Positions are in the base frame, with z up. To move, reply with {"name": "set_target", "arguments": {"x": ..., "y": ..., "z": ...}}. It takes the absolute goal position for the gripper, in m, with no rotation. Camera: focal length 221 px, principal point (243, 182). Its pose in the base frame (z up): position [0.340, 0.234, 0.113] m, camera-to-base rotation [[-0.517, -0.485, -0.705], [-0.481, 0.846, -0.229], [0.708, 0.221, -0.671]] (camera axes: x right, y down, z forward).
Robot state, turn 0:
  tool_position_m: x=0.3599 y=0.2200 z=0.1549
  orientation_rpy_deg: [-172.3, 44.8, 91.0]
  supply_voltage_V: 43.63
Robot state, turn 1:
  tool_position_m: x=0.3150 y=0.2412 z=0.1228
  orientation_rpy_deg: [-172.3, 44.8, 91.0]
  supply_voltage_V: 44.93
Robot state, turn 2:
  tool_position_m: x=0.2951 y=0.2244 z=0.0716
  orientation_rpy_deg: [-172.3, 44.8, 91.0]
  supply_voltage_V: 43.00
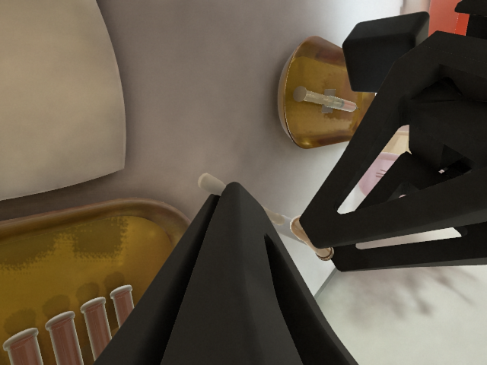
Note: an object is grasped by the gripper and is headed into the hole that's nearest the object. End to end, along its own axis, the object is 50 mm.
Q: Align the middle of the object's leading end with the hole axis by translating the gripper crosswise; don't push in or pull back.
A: {"name": "set_target", "arguments": {"x": 0.2953, "y": 0.2212, "z": 0.0748}}
